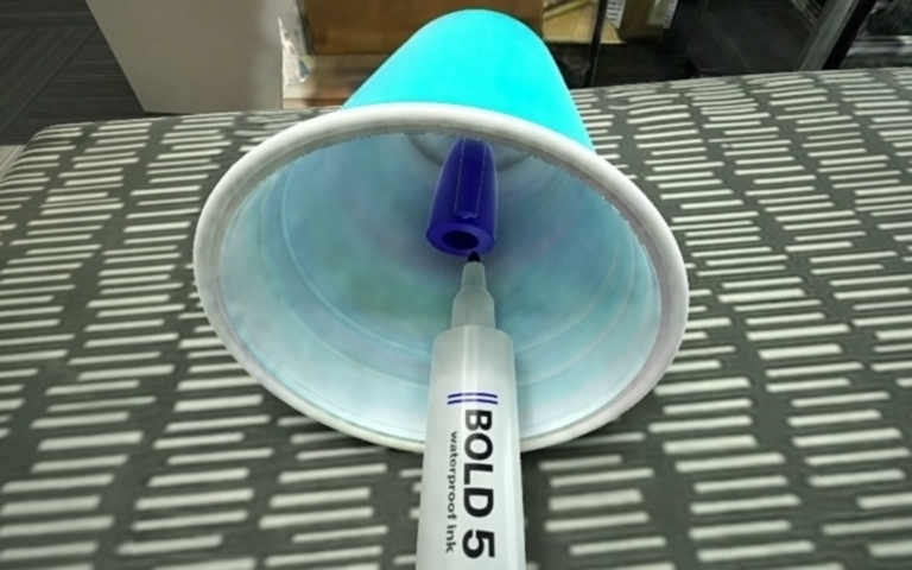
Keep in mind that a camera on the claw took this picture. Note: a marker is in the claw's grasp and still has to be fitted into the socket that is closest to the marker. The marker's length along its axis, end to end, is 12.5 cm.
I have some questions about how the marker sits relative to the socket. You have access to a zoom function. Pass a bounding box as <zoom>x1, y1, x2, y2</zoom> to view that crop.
<zoom>380, 170, 550, 340</zoom>
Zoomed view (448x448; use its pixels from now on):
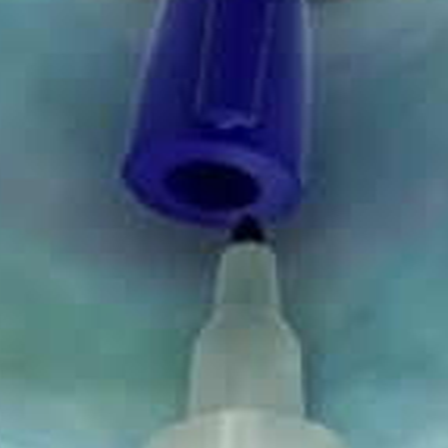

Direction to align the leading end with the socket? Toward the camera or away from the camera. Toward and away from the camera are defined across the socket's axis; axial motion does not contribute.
away

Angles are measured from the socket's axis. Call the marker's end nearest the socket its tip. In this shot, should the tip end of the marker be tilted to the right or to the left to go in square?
It should be tilted to the right.

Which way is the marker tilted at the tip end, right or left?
Left

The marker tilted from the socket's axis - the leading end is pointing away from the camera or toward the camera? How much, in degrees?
away, 10 deg

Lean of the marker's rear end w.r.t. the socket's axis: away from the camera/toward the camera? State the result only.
toward
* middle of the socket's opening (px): (212, 185)
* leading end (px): (248, 215)
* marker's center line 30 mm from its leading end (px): (246, 398)
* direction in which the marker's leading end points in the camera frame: [0.03, -0.67, 0.74]
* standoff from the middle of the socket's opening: 7.4 mm
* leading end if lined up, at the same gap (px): (206, 230)
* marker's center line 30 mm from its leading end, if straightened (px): (225, 428)
